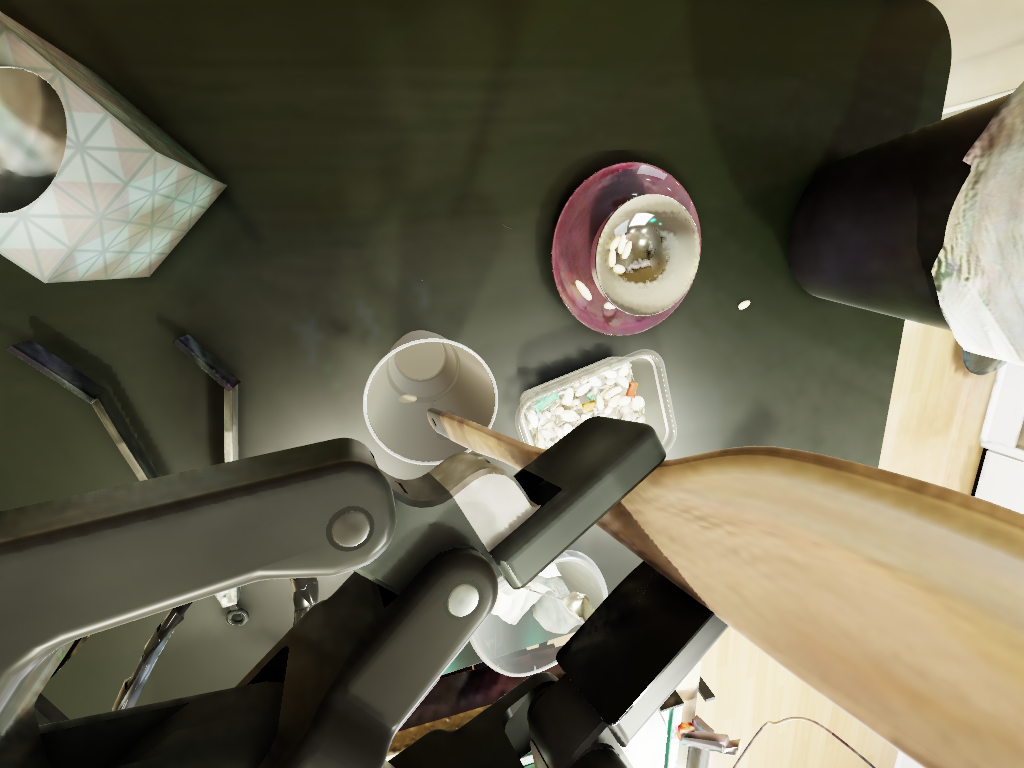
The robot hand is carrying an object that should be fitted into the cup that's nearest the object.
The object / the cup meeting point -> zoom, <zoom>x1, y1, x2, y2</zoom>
<zoom>330, 320, 600, 590</zoom>
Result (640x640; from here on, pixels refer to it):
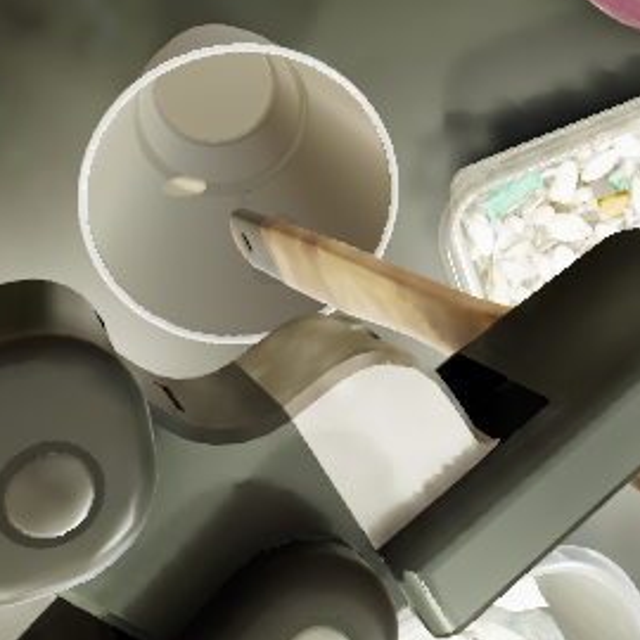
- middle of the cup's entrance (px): [245, 200]
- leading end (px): [244, 237]
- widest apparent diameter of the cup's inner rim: 308 px
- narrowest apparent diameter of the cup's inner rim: 284 px
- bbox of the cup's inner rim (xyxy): [86, 52, 391, 337]
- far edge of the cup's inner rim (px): [279, 332]
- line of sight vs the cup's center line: 19°
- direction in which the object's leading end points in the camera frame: [-0.39, -0.03, 0.92]
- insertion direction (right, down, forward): [-0.26, -0.27, 0.93]
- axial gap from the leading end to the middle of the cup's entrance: 19.8 mm
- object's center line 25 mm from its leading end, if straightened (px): [252, 270]
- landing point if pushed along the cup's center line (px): [239, 215]
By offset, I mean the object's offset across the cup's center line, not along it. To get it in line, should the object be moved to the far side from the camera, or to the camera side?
To the camera side, 4.3 mm.
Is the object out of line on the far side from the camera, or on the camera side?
On the far side from the camera, 4.3 mm.
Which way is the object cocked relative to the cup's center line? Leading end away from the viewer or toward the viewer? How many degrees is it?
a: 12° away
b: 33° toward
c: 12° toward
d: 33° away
a
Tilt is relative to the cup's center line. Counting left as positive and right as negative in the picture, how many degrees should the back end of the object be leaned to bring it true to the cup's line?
11°
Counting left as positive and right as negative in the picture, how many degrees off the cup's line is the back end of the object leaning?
-11°
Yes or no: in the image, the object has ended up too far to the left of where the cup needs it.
Yes
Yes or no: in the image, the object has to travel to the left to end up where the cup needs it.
No
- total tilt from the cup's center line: 16°
